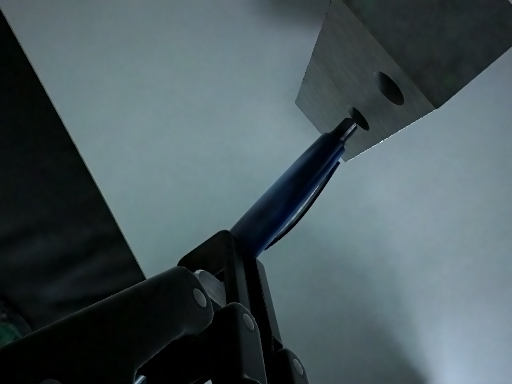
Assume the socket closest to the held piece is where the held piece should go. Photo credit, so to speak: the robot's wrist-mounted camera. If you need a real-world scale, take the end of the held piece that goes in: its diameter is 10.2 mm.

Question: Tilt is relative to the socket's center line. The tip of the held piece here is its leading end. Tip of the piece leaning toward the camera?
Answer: No
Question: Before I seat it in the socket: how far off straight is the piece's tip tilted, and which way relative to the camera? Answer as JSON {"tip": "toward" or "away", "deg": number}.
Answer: {"tip": "away", "deg": 8}
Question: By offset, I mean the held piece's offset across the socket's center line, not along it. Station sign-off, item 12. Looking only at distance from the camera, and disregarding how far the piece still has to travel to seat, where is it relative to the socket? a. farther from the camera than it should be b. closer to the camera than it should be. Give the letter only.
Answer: b
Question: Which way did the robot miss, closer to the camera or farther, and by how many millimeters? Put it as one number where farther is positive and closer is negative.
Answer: -4 mm
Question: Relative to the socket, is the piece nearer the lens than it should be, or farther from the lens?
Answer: Nearer
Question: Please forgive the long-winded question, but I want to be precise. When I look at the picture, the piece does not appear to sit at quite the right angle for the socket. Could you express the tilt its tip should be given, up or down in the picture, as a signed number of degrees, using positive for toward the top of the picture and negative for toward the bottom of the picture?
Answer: -8°
